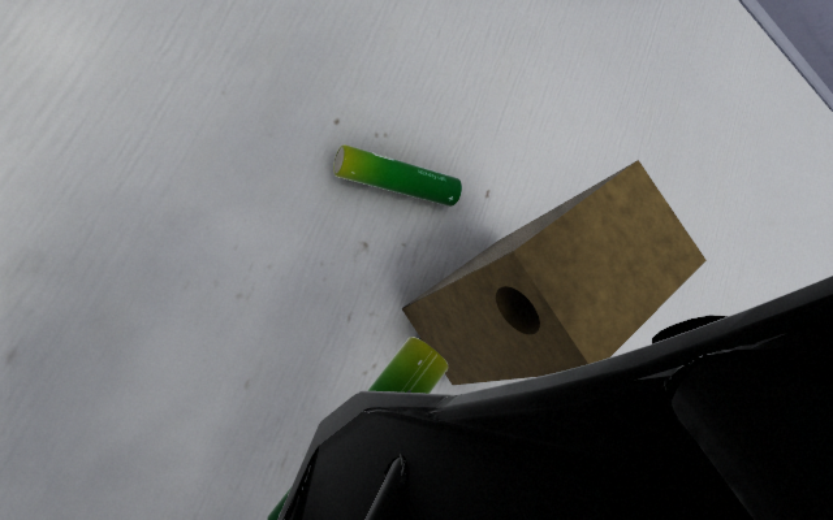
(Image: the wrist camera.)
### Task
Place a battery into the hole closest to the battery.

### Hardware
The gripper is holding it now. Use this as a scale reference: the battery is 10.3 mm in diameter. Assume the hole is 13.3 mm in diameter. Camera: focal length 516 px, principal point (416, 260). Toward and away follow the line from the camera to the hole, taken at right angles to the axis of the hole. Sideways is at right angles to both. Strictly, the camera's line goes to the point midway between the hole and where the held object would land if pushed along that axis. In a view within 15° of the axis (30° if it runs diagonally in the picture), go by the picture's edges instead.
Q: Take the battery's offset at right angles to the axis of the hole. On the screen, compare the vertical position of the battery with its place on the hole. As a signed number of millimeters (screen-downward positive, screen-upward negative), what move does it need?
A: +4.9 mm
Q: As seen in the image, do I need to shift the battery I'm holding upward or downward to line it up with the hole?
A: downward
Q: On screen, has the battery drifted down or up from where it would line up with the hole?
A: Up
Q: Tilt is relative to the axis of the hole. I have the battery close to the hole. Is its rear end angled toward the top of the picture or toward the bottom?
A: Bottom
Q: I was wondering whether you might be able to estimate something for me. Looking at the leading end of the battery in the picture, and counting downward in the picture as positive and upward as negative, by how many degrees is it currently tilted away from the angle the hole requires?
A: -14°
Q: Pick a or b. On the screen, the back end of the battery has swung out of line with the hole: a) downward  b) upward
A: a
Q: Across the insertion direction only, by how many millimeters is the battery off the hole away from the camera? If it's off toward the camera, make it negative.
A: -3.9 mm
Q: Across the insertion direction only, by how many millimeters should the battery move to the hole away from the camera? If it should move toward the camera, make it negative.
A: +3.9 mm
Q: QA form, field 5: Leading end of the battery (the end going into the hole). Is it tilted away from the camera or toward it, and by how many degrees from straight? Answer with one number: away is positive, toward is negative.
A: -12°
